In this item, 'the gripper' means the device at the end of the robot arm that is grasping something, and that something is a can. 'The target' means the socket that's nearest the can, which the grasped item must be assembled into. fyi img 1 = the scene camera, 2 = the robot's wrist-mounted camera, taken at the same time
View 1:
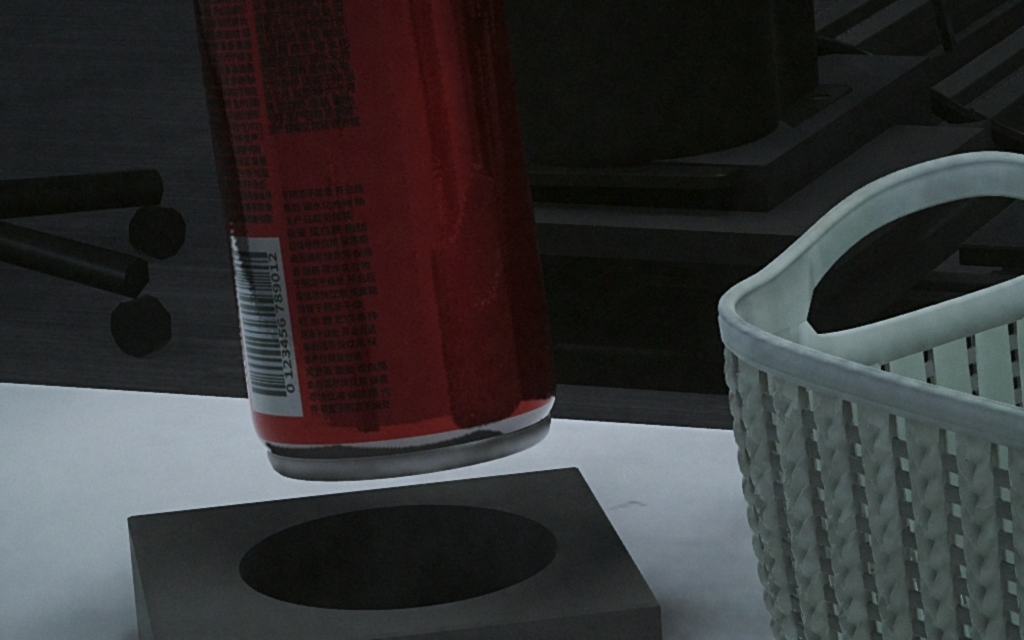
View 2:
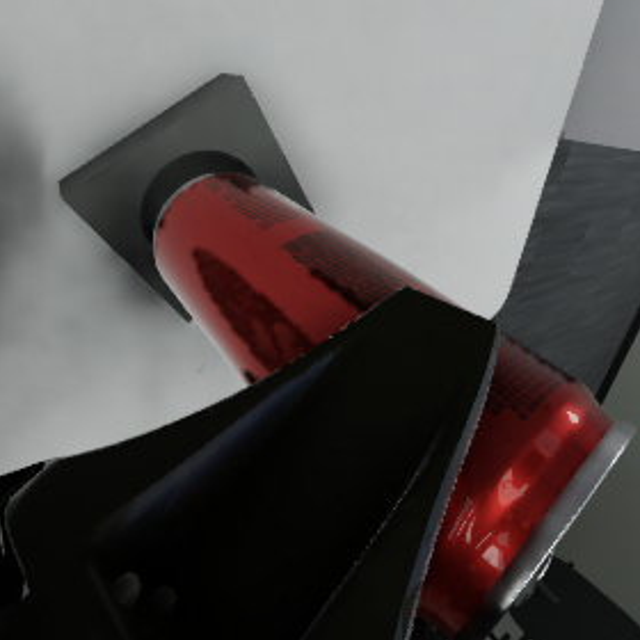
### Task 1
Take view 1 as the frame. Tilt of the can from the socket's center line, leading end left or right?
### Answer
right
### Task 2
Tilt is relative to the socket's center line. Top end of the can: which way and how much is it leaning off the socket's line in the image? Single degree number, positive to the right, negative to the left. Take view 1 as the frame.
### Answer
-3°
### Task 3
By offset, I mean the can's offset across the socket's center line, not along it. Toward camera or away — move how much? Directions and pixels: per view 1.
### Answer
2 mm away from the camera.
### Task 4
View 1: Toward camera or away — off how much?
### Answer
2 mm toward the camera.
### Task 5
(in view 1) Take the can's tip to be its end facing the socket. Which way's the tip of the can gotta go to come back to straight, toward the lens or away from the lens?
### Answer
Away
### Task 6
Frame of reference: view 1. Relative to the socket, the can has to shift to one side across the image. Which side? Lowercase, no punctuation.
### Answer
left
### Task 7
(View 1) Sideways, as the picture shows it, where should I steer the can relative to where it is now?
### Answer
Further left
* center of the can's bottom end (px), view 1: [411, 452]
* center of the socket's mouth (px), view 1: [398, 555]
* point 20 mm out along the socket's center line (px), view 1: [390, 455]
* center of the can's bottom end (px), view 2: [214, 230]
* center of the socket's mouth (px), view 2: [207, 214]
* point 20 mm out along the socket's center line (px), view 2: [222, 228]
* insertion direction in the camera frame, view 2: [-0.52, -0.39, 0.76]
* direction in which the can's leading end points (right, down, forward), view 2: [-0.60, -0.45, 0.66]
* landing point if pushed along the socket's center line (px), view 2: [199, 215]
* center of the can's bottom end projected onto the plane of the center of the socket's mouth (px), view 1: [419, 556]
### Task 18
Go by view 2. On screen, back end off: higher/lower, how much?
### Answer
Lower, 6°
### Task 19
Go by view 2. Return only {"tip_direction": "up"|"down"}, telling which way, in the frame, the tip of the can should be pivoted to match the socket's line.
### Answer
{"tip_direction": "down"}
